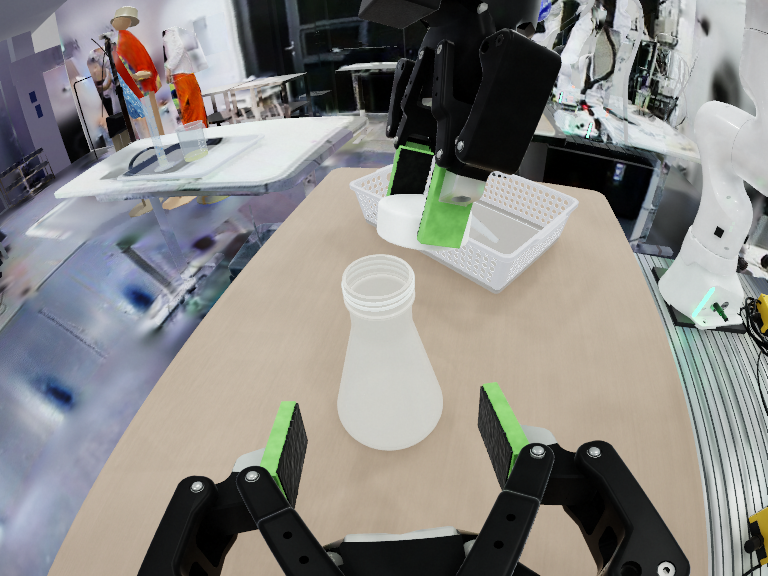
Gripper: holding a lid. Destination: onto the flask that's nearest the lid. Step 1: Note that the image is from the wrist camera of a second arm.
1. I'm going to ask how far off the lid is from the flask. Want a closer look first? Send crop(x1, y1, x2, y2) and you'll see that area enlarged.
crop(250, 90, 550, 390)
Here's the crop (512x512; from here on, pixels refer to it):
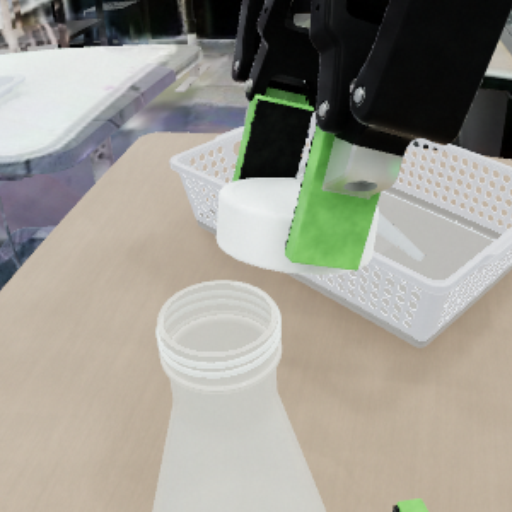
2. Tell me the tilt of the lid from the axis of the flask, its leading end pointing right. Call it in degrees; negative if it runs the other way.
-7
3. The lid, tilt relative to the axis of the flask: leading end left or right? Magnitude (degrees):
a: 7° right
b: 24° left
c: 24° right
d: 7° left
d
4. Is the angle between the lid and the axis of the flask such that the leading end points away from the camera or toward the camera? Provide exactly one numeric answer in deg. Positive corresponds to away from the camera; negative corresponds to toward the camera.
-13
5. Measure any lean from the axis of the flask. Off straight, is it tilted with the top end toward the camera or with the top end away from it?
Top away
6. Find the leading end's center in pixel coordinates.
(294,246)
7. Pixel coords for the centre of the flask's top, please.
(217,315)
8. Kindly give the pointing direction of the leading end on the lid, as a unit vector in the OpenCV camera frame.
[-0.06, 0.88, 0.47]
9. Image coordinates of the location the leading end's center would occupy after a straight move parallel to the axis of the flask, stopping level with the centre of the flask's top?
(294,310)
